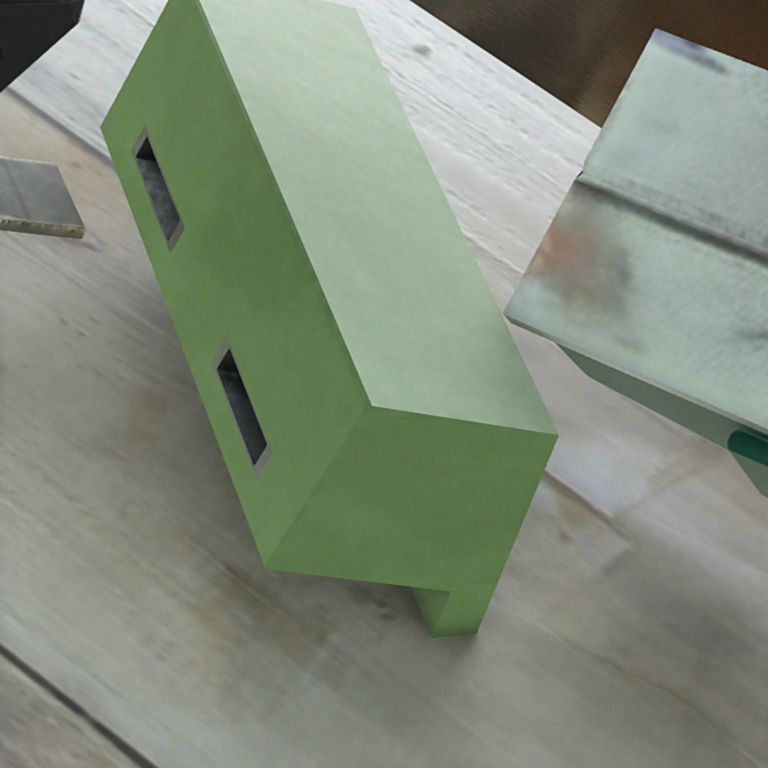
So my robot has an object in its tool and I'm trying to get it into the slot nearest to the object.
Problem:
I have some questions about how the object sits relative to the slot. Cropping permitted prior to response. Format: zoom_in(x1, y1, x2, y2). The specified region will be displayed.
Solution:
zoom_in(0, 90, 270, 360)
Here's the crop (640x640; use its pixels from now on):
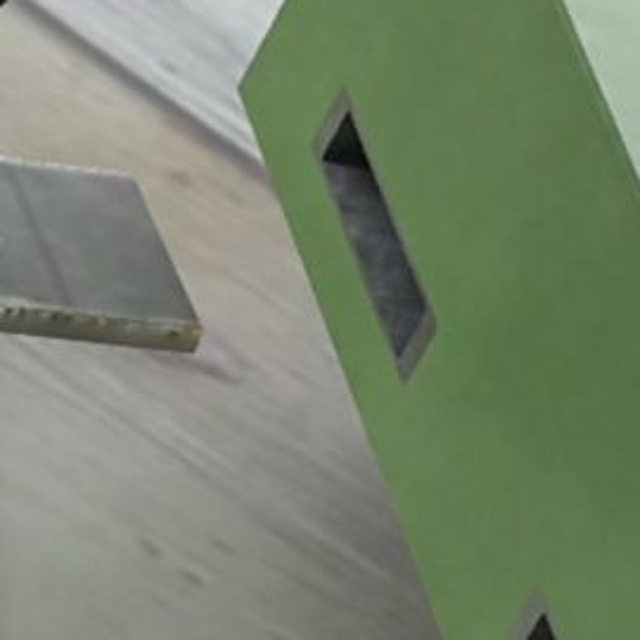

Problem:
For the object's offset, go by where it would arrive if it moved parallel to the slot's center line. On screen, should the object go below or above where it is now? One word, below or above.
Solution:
above

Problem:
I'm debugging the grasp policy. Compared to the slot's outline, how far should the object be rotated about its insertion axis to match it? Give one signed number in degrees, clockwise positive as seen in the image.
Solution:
6°

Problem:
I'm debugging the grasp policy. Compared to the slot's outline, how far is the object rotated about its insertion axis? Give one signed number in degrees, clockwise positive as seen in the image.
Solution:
-6°

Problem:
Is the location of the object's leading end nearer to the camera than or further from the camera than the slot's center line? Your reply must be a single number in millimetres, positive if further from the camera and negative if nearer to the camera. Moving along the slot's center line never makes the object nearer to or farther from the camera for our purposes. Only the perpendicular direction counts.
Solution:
12.3

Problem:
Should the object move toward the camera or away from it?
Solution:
toward

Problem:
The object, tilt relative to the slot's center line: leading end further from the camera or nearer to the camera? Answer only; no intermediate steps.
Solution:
nearer

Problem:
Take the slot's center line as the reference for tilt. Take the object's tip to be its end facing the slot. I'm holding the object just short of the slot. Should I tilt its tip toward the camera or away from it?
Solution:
Away from the camera.

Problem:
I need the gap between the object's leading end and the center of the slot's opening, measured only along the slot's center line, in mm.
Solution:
15.9

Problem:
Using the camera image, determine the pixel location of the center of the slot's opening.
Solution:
(373, 233)

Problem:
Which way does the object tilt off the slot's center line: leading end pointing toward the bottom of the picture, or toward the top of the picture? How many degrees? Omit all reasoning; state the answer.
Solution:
3° up

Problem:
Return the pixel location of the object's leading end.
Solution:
(164, 263)

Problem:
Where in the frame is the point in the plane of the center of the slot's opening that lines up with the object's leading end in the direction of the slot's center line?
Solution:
(305, 289)

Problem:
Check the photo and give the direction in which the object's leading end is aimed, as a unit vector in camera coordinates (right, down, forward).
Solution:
[0.87, 0.08, 0.48]
